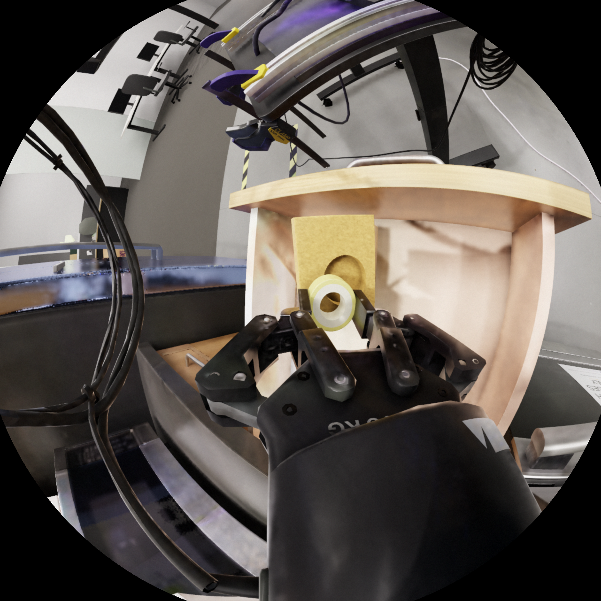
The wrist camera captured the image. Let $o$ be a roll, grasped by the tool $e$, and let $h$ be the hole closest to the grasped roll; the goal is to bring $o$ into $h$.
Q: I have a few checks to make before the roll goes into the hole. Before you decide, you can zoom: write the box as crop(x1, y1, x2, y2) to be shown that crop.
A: crop(250, 210, 390, 350)
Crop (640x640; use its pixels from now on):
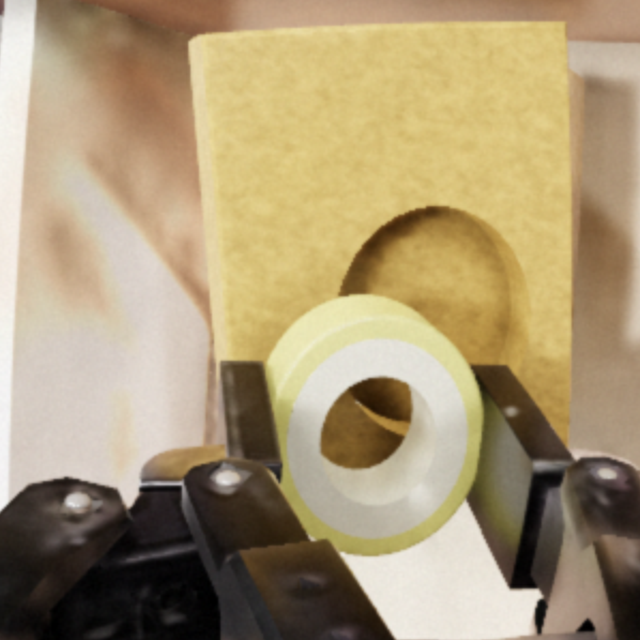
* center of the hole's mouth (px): [435, 325]
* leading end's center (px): [359, 410]
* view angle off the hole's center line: 23°
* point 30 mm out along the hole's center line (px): [495, 370]
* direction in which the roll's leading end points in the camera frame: [-0.06, -0.33, 0.94]
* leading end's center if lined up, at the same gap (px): [455, 340]
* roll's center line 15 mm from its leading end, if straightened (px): [382, 440]
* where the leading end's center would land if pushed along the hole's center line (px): [344, 391]
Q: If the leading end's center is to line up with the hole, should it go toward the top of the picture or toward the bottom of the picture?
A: up
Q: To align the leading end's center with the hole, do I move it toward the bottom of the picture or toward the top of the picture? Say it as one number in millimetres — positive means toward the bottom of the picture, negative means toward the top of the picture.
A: -12.1
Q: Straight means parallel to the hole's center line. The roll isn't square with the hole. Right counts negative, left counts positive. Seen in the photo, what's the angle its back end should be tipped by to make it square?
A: -4°
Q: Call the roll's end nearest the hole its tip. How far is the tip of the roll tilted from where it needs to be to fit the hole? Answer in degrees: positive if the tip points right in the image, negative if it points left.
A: +4°
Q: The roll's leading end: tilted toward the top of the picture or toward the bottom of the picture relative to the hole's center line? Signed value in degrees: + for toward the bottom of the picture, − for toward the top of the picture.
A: -1
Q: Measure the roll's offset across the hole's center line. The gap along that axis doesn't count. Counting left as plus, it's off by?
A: 16.8 mm
